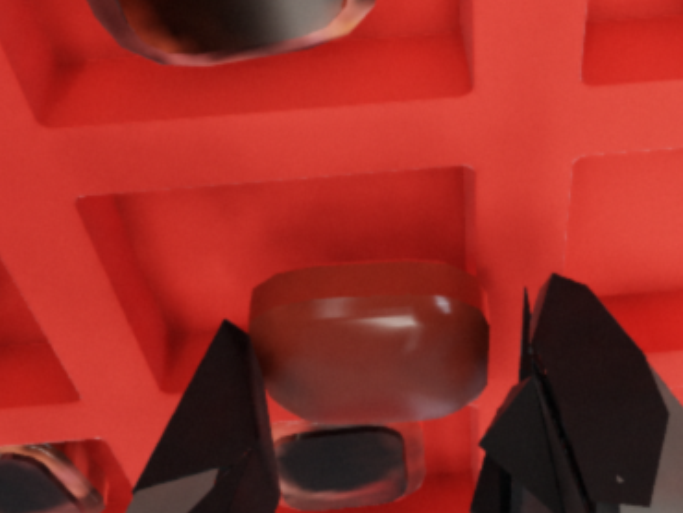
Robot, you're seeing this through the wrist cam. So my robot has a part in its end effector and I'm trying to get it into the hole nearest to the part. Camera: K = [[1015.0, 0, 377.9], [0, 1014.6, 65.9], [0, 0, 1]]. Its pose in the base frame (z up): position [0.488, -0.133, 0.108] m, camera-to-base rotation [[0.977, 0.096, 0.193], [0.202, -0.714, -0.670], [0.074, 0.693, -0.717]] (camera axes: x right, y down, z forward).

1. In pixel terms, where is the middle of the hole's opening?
[300, 294]

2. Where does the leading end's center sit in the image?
[372, 316]

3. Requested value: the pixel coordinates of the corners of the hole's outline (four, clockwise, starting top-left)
[71, 199], [480, 159], [477, 369], [159, 400]

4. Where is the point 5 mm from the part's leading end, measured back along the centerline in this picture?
[372, 349]

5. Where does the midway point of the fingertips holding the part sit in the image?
[373, 332]

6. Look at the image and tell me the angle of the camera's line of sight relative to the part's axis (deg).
64.0°

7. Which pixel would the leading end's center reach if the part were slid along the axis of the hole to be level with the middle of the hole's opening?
[370, 300]

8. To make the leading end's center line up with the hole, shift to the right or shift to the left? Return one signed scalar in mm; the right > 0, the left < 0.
-10

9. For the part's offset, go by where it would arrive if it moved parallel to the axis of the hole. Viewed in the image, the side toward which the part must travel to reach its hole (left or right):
Left

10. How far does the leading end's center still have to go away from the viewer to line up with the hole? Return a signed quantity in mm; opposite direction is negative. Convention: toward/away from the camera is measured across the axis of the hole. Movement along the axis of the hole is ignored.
-3

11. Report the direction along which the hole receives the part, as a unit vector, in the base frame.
[0.00, 0.00, -1.00]

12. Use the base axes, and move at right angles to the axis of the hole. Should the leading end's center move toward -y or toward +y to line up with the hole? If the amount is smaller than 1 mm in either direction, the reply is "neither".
neither

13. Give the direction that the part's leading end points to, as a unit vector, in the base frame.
[0.03, 0.11, -0.99]

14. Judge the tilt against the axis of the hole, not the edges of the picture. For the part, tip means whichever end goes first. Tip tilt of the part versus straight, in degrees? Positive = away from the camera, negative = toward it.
-6.1°

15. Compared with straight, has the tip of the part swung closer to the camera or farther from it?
closer

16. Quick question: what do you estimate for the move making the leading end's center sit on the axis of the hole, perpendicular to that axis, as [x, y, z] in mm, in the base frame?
[-10.6, 0.5, 0.0]

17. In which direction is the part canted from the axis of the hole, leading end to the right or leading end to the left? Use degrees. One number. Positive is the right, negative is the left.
+2.8

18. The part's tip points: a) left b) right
b
